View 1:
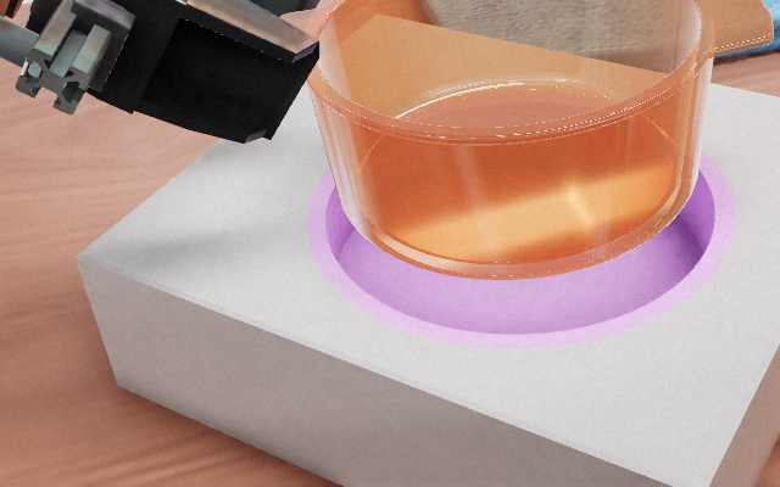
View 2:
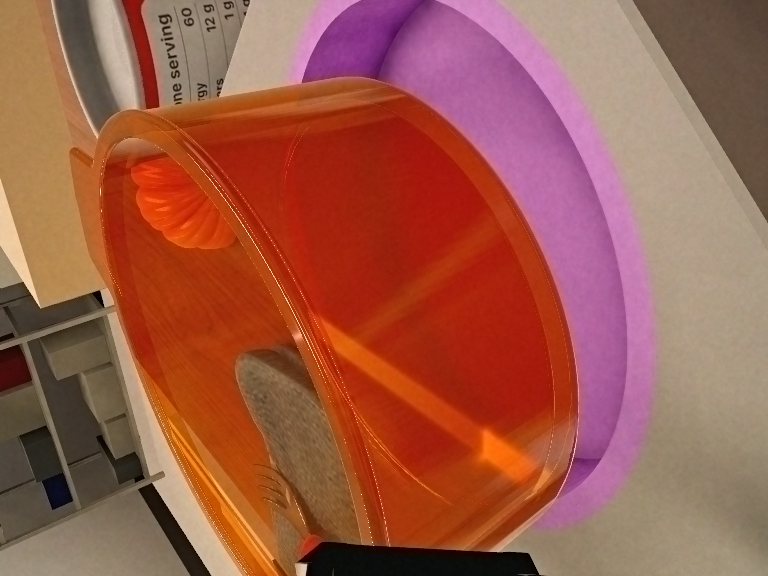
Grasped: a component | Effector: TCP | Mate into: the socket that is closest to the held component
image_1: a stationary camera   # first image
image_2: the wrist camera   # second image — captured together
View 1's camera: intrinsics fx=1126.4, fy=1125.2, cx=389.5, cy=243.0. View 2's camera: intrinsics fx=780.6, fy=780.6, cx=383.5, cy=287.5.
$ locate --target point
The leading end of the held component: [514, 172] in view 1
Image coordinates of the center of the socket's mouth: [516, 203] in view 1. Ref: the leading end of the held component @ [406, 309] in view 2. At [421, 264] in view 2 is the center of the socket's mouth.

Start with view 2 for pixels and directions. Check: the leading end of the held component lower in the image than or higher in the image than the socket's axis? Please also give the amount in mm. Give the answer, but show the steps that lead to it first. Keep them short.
Leading end at [406, 309], socket at [421, 264]
Gap along the axis ≈ 1.6 mm
Pushed straight in, it lands at [413, 306]
Its miss has a component of 36.0 px toward the bottom of the picture
Scale that way ≈ 5.8 px/mm
Offset = 36.0 / 5.8 = 6.2 mm
Answer: 6.2 mm lower
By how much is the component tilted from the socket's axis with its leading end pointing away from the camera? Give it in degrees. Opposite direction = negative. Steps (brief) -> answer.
If it were straight, the component would be seen about 61° from end-on
It's seen about 60° from end-on
Its rear end leans 61 - 60 = 1° nearer to the camera, so its leading end points further from the camera
Answer: 1
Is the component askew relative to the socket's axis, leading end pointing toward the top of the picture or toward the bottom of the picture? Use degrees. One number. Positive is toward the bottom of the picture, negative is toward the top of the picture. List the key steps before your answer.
Leading end at [406, 309]
30 mm back along its center line: [255, 377]
If it were straight, that would be at [252, 371]
The difference has a component of 6.6 px toward the bottom of the picture
At about 6.37 px/mm, that's 6.6 / 6.37 = 1.0 mm
Its rear end leans asin(1.0 / 30) = 2° that way, so its leading end points toward the top of the picture
Answer: -2
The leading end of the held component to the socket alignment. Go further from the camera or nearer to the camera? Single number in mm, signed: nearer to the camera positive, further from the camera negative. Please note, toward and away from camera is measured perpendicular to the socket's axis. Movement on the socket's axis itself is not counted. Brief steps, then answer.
View 2: leading end at [406, 309], socket at [421, 264]
View 1: leading end at [514, 172], socket at [516, 203]
Let g be the gap along the axis, d the offset away from view 2's camera, and s the offset downward in view 2
s ≈ 6.2 mm
In view 2 it looks 5.2 mm out along the axis: 0.85 g + 0.52 d - 0.01 s = 5.2
In view 1 it looks -0.2 mm across the axis (right is positive): 0.62 d - 0.78 s = -0.2
Solving: g = 1.6 mm, d = 7.5 mm
Answer: 7.5
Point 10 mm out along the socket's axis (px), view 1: [515, 166]
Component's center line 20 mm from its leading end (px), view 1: [509, 97]
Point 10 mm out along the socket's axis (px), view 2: [371, 283]
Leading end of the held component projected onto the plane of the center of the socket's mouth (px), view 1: [514, 178]
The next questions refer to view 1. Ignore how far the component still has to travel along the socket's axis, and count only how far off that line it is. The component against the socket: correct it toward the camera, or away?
toward the camera
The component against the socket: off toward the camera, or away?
away
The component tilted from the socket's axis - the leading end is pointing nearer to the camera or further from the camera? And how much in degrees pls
0 degrees
